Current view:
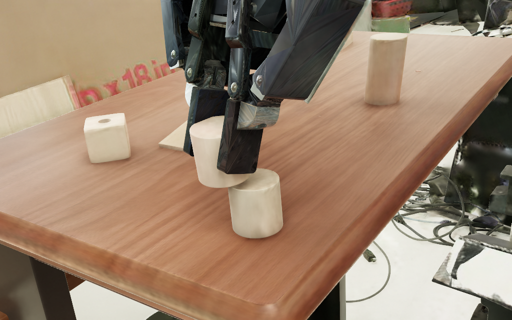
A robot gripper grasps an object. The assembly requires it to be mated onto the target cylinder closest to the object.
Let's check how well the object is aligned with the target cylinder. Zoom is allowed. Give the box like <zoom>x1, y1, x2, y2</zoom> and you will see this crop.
<zoom>140, 30, 330, 220</zoom>
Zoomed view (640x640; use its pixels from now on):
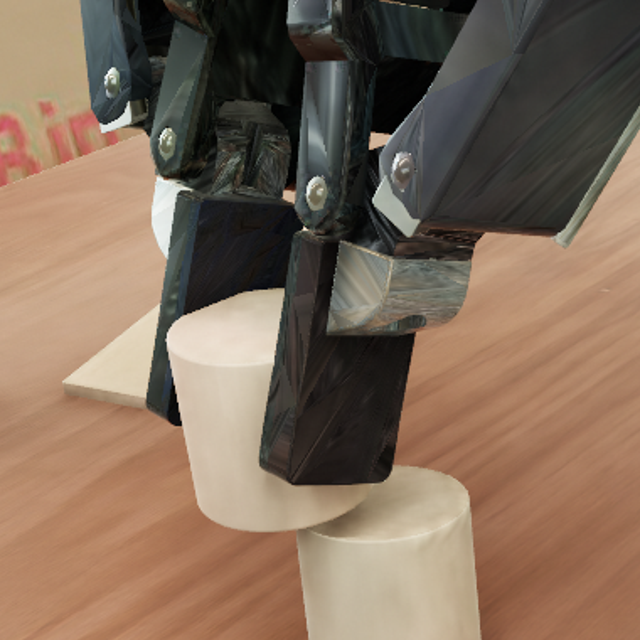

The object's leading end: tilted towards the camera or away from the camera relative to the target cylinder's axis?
away

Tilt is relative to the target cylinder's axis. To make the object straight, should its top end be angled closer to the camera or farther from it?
It should be angled farther from the camera.

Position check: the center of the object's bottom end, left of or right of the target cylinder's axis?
left

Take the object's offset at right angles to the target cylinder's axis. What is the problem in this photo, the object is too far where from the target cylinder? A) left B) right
A

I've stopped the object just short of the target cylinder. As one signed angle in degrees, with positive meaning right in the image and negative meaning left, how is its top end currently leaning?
-2.5°

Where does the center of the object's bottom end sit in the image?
(286, 489)

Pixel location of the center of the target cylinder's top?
(381, 500)

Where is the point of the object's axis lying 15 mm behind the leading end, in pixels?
(273, 406)

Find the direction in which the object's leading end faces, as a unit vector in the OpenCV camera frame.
[0.11, 0.89, 0.45]

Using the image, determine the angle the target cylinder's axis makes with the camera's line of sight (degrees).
64.9

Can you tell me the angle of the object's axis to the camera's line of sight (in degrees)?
62.3

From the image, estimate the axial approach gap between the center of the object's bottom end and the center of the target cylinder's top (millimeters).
3.2

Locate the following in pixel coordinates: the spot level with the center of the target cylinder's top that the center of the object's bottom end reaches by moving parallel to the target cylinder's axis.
(288, 506)

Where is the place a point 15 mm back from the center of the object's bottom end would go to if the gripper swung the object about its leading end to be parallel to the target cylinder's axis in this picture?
(277, 403)
